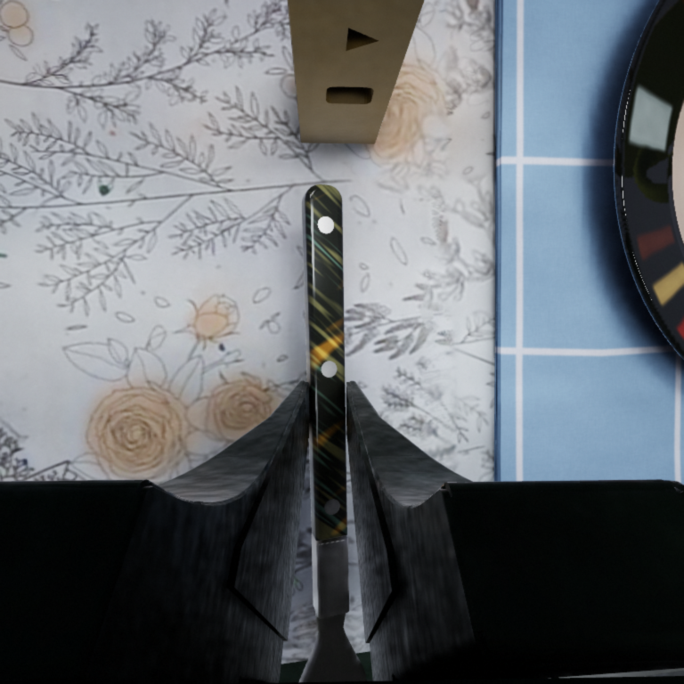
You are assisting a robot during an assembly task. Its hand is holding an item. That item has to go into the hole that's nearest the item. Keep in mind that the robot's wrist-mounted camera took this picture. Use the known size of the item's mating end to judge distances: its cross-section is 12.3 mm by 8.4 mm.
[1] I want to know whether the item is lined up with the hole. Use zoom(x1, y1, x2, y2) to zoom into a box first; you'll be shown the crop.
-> zoom(220, 0, 510, 290)
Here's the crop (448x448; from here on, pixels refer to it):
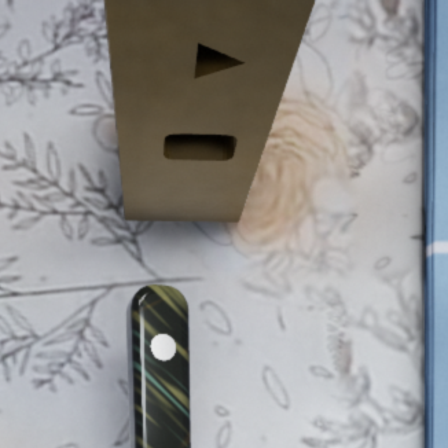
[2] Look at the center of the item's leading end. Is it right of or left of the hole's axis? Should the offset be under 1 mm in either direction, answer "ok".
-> Left
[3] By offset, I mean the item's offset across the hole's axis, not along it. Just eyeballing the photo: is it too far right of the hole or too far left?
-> It's too far left.
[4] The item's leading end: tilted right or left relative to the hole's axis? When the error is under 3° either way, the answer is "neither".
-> neither
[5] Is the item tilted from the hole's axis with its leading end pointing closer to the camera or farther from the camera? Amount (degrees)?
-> 0°
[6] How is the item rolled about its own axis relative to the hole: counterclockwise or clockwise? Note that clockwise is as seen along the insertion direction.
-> Clockwise
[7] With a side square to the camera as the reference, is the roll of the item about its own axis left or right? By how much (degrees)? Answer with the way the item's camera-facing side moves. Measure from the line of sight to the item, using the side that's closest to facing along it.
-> Right, 15°
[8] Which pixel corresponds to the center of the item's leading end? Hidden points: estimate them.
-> (156, 288)
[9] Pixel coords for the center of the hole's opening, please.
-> (199, 147)
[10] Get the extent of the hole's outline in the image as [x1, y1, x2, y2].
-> [163, 133, 238, 160]
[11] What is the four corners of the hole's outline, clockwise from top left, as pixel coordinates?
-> (164, 133), (238, 135), (232, 160), (163, 159)
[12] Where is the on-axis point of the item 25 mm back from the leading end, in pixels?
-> (159, 408)
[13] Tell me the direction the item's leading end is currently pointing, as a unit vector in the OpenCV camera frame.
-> [-0.02, -1.00, -0.07]
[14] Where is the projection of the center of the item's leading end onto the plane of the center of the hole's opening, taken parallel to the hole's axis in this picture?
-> (155, 148)
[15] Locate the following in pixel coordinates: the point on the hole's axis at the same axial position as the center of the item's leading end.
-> (200, 287)
